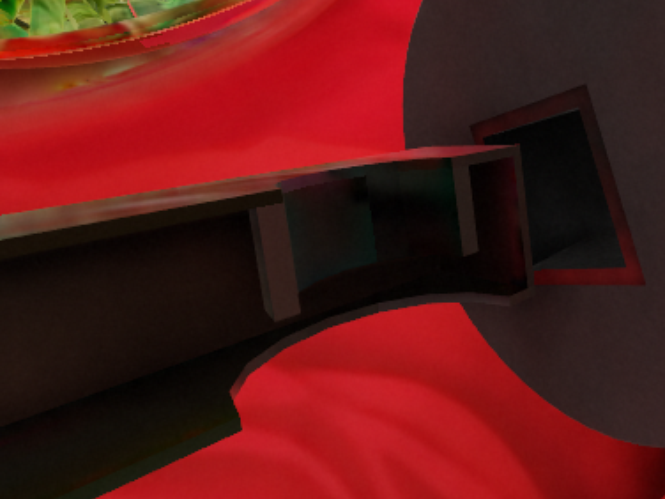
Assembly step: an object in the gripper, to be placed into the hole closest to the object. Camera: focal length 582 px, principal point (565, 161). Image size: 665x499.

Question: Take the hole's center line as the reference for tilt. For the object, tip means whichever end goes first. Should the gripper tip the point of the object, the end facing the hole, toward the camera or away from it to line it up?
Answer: Toward the camera
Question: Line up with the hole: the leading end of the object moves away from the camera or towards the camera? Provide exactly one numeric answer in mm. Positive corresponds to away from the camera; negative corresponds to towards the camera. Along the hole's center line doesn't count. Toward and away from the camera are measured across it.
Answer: -10.5
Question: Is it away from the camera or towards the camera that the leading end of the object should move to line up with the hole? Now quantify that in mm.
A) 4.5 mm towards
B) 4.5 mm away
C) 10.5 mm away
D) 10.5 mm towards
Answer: D
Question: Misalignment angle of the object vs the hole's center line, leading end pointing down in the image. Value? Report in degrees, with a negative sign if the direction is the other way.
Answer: 5
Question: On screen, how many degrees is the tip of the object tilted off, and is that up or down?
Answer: 5°, down
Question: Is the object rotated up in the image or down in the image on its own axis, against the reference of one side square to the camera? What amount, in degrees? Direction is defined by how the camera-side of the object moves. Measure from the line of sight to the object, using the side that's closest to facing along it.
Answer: Down, 14°
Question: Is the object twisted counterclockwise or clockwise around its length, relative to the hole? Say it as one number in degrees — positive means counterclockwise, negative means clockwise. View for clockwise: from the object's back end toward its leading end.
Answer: -10
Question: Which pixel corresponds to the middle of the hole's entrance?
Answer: (548, 197)
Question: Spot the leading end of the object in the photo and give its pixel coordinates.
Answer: (478, 215)
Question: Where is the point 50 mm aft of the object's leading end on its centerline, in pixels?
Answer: (114, 320)
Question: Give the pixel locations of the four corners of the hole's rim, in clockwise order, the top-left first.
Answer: (482, 137), (578, 106), (626, 267), (524, 270)
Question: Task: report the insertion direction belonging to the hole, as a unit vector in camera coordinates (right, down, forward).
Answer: [0.69, -0.26, 0.68]
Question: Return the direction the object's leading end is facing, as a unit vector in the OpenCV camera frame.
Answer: [0.66, -0.15, 0.74]
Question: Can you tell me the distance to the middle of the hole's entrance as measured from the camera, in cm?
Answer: 9.6 cm
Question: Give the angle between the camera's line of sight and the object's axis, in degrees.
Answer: 52°
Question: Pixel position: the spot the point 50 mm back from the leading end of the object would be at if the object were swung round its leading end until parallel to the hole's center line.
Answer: (121, 360)
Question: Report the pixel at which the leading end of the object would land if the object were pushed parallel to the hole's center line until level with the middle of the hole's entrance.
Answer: (509, 203)
